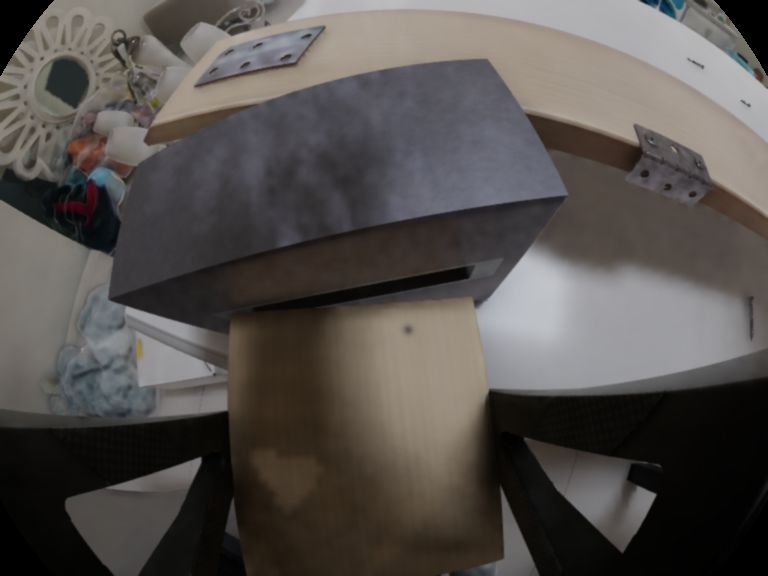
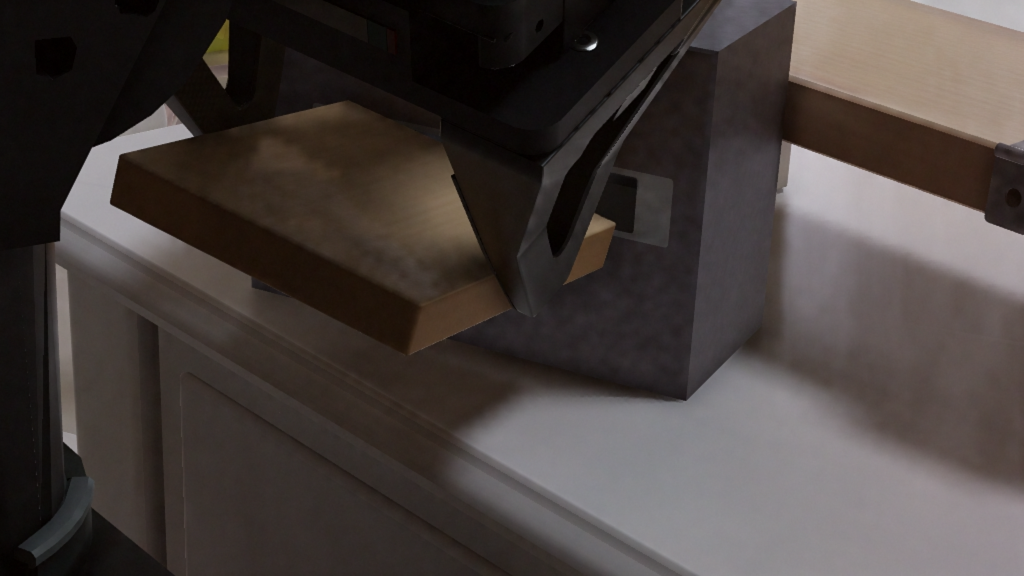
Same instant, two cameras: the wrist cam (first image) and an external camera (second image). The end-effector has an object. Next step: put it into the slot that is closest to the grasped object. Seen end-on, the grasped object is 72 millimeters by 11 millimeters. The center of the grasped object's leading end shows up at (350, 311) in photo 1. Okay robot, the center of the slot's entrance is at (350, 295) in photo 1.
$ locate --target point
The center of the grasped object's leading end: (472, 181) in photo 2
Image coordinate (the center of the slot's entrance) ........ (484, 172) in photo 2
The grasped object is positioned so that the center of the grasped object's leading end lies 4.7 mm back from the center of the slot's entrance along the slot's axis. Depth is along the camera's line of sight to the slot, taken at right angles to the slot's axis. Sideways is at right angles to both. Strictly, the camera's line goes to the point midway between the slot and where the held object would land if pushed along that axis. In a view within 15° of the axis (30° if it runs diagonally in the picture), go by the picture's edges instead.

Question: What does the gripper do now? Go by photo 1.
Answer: Swing the object's back end 4° right and 6° to the far side, pivoting on its leading end. Turn it 11° counterclockwise, as seen from its back end. Shift the object 0.8 mm to the near side. Then slide it straight in.
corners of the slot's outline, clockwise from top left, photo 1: (233, 311), (475, 264), (469, 278), (253, 318)
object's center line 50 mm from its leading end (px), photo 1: (364, 484)
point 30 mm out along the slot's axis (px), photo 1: (364, 396)
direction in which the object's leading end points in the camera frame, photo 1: [-0.09, -0.91, 0.40]
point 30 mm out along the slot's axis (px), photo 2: (418, 213)
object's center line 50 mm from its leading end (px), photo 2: (346, 222)
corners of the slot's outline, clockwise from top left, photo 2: (343, 114), (637, 178), (633, 234), (342, 167)
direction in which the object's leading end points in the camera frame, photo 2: [0.49, -0.21, 0.85]
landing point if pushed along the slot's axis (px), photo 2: (482, 175)
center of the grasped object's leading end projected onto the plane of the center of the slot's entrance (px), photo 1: (348, 296)
